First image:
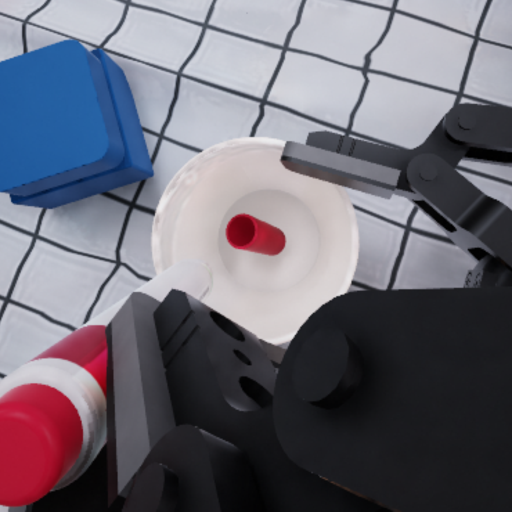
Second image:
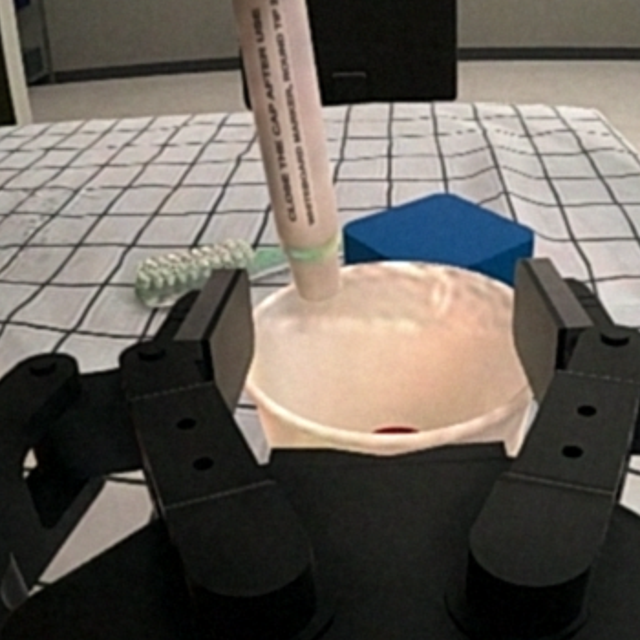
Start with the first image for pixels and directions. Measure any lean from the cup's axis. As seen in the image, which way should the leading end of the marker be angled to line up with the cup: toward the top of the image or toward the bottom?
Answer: bottom
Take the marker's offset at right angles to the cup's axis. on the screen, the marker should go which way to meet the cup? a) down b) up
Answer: b
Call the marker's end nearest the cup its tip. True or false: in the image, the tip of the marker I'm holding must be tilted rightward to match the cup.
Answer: True
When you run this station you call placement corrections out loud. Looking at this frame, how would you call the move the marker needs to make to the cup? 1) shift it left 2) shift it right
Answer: 2
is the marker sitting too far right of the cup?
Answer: no
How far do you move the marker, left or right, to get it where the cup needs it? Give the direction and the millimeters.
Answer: 19.1 mm right
